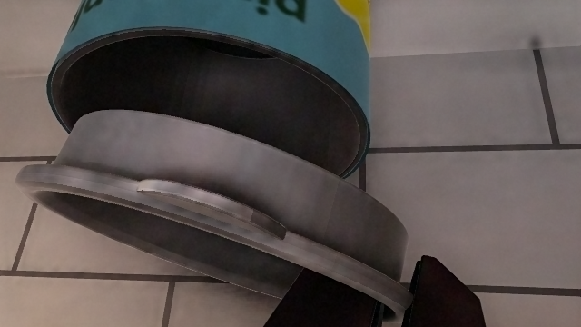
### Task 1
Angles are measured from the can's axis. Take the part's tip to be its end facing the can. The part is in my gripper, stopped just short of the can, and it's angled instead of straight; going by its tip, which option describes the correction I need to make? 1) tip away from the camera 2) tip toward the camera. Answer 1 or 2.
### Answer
1
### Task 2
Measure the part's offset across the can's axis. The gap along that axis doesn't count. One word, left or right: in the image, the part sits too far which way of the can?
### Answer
right
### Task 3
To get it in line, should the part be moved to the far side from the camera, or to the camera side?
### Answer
To the far side from the camera, 8.5 mm.
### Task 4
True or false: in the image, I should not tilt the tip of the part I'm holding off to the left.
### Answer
False
